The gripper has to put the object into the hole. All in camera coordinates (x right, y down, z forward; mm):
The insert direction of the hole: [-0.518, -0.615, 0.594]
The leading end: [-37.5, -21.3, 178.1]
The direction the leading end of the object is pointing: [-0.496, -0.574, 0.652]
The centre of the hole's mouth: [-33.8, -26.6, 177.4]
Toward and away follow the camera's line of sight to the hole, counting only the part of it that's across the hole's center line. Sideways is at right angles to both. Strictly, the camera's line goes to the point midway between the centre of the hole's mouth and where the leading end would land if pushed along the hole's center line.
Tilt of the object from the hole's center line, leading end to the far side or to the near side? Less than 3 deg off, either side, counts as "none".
far side
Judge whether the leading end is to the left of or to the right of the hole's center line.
left
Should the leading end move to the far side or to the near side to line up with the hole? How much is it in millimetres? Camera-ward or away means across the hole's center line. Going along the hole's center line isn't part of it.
near side, 2 mm
